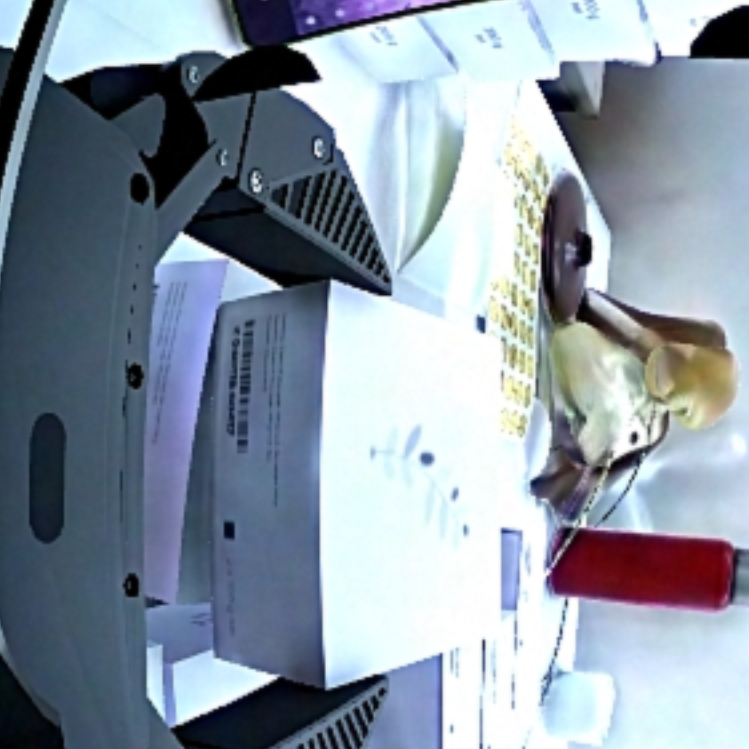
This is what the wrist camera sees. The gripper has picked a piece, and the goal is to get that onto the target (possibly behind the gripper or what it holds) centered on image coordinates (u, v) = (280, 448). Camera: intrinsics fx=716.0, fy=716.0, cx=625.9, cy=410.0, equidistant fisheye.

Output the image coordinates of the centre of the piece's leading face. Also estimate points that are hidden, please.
(313, 483)
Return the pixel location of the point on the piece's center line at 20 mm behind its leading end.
(357, 484)
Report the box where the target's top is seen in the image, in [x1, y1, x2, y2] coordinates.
[175, 256, 364, 607]
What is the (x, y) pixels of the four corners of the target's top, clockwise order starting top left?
(228, 256), (364, 335), (331, 594), (175, 607)
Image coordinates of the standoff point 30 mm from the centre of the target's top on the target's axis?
(354, 456)
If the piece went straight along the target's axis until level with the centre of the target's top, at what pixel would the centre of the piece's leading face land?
(279, 478)
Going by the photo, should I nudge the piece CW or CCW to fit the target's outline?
Nudge it 4.9° CW.
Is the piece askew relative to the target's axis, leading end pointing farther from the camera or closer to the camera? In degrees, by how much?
11.6° farther
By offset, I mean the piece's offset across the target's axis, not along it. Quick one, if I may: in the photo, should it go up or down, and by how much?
Up, 10.0 mm
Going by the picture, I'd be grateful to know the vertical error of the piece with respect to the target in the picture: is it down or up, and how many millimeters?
Down, 10.0 mm
